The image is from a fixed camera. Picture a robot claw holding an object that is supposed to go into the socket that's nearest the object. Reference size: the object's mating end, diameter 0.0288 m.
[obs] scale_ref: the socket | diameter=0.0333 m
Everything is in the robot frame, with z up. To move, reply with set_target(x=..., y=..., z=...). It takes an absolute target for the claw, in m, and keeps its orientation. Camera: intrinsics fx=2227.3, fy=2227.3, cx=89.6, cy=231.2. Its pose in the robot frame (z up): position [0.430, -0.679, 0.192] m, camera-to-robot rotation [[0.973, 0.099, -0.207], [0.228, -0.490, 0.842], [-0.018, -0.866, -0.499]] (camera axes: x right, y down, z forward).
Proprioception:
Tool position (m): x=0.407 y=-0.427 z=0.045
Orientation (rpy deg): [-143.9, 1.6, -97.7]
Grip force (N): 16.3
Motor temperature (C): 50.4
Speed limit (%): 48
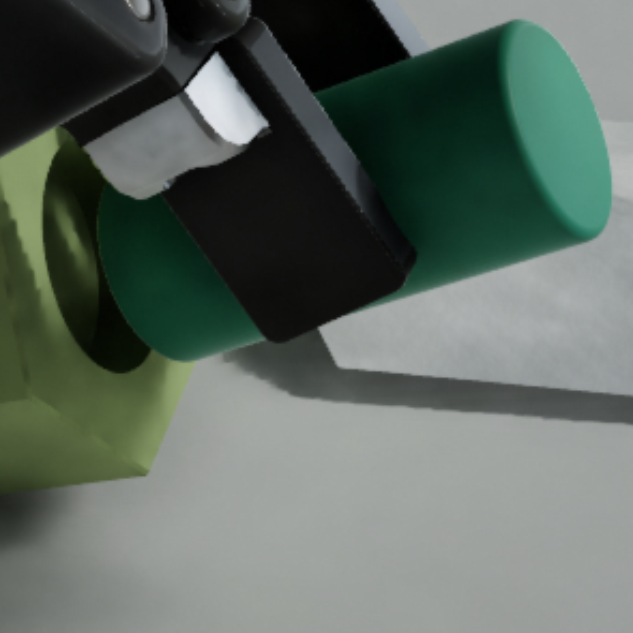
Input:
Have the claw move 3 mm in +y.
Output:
set_target(x=0.407, y=-0.424, z=0.045)
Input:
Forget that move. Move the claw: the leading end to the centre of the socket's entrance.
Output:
set_target(x=0.401, y=-0.430, z=0.047)
